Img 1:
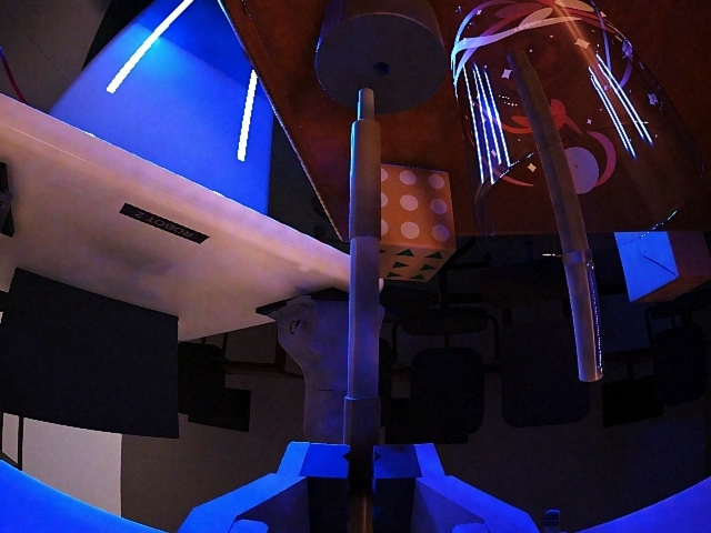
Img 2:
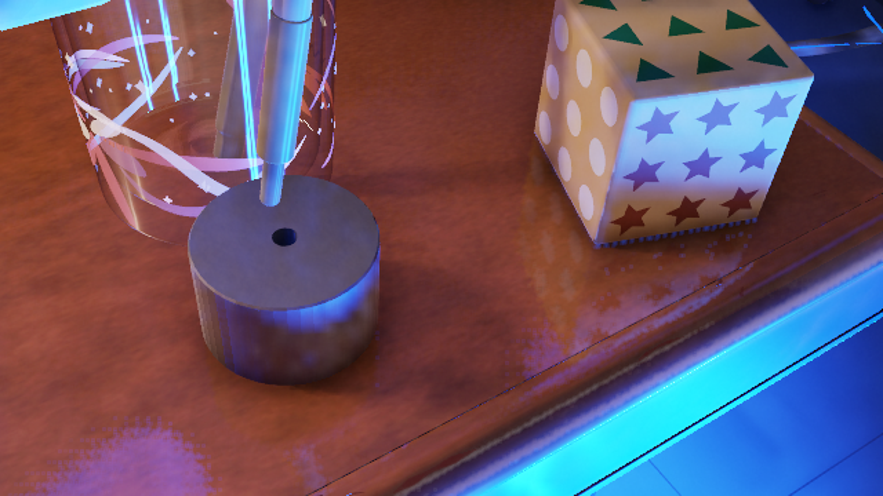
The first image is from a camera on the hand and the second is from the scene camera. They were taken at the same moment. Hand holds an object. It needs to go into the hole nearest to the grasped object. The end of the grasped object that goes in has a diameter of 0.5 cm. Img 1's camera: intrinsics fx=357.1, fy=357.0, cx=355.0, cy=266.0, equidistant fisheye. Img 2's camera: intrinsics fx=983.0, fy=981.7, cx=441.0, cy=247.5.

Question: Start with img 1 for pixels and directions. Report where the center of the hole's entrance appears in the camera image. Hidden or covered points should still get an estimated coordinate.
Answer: (381,69)

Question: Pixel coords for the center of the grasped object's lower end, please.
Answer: (366,92)

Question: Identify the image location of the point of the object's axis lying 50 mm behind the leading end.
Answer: (365,235)

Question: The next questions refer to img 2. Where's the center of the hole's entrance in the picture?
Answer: (284,237)

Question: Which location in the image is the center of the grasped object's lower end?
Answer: (269,200)

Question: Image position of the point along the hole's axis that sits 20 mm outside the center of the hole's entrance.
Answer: (280,179)

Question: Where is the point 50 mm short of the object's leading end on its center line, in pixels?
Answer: (291,17)

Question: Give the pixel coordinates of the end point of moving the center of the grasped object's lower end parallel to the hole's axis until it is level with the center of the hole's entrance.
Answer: (274,255)

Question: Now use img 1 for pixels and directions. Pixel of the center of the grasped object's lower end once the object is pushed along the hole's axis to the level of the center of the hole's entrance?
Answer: (367,59)

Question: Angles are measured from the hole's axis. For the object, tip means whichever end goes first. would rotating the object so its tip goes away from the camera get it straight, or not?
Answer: yes

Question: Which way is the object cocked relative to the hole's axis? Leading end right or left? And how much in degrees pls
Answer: Left, 0.5°

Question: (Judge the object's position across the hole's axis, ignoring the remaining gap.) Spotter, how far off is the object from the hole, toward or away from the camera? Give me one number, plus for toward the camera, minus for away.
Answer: +4 mm

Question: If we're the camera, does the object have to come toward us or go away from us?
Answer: away from us

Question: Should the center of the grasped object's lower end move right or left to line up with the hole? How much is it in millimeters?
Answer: Right, 5 mm

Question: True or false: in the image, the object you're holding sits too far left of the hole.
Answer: True
